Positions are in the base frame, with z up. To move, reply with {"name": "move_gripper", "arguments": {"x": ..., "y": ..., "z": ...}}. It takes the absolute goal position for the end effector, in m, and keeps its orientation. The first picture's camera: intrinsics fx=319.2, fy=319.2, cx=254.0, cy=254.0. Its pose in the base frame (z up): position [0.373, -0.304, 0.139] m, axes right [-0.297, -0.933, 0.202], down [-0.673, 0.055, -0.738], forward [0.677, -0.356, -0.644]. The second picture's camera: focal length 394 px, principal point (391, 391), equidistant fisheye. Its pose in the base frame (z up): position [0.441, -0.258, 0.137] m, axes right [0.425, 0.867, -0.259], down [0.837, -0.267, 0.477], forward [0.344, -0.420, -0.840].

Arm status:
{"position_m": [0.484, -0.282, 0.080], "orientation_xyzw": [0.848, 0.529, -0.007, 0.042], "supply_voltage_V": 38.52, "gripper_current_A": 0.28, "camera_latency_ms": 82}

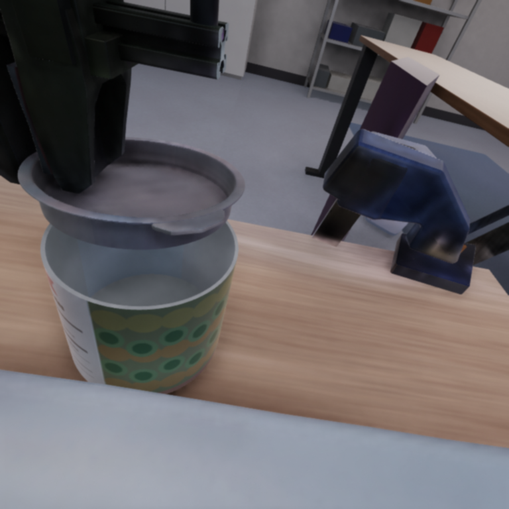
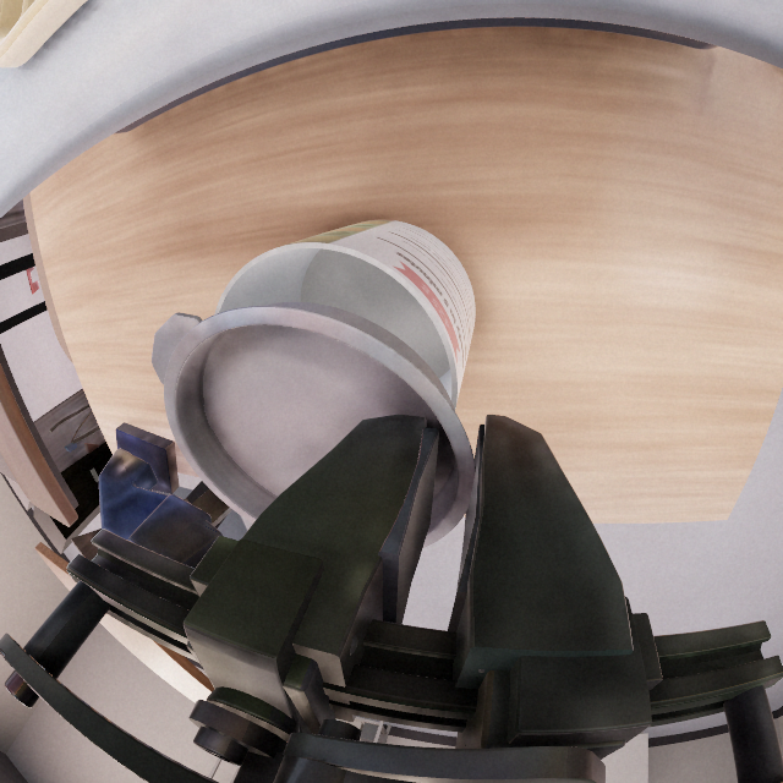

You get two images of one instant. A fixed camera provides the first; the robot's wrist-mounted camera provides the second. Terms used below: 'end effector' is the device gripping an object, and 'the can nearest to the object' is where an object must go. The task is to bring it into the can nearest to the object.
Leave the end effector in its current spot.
{"name": "move_gripper", "arguments": {"x": 0.484, "y": -0.282, "z": 0.080}}

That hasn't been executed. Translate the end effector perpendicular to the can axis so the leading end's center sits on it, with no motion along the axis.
{"name": "move_gripper", "arguments": {"x": 0.476, "y": -0.283, "z": 0.080}}
